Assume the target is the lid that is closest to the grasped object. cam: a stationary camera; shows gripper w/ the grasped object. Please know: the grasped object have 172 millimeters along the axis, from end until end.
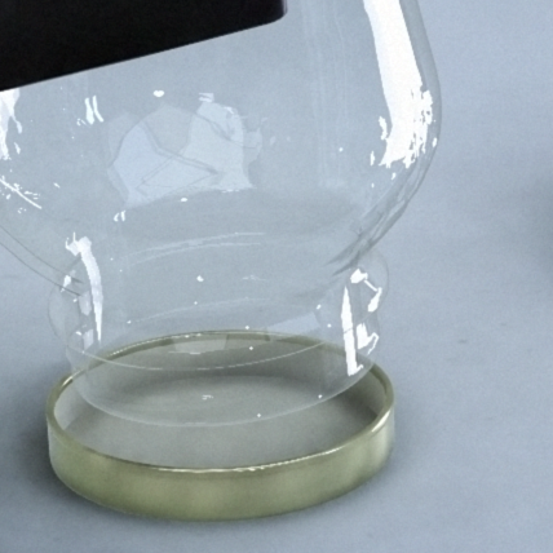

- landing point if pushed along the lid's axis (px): [227, 391]
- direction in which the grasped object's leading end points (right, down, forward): [0.12, 0.91, 0.40]
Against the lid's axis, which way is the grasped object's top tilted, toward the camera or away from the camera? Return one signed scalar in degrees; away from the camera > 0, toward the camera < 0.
-1
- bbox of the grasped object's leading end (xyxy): [73, 301, 380, 429]
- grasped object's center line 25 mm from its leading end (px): [211, 240]
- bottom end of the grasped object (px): [226, 362]
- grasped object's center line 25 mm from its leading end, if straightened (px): [220, 239]
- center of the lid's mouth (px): [219, 397]
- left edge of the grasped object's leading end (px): [72, 379]
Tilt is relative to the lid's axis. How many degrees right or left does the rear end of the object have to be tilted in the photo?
4° right.
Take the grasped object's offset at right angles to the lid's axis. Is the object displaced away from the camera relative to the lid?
Yes
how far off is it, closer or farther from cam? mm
farther, 3 mm
